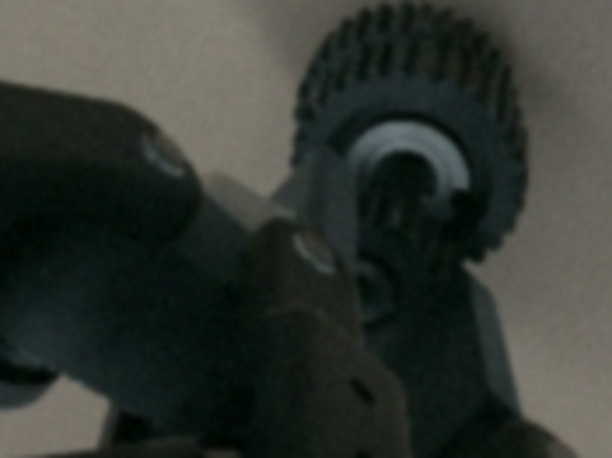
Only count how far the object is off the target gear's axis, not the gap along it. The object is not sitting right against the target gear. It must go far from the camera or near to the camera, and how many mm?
Near to the camera, by 11 mm.
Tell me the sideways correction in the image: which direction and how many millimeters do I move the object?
Right, 2 mm
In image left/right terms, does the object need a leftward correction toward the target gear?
No
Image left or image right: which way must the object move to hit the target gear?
Image right
